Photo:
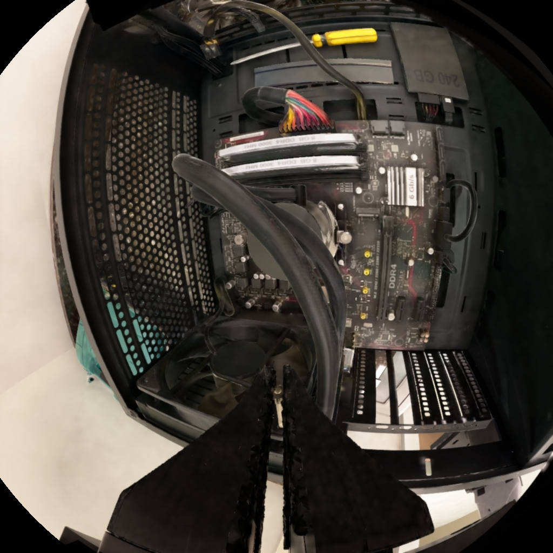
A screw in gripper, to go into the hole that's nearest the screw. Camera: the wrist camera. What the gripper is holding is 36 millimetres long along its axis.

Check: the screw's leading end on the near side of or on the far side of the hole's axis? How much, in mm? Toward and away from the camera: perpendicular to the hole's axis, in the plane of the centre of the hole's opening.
Near side, 0.5 mm
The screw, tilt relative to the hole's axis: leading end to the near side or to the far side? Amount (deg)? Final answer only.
Far side, 11°
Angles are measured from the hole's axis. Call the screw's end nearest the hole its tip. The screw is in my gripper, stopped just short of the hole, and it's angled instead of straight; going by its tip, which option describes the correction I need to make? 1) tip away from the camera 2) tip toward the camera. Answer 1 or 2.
2
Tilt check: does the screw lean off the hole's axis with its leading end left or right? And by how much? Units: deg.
Right, 1°
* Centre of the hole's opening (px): [281, 426]
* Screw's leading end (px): [282, 425]
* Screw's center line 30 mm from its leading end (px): [278, 397]
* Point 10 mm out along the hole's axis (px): [280, 416]
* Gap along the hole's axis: 2.0 mm
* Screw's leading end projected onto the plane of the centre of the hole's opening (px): [282, 427]
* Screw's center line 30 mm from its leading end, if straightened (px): [279, 388]
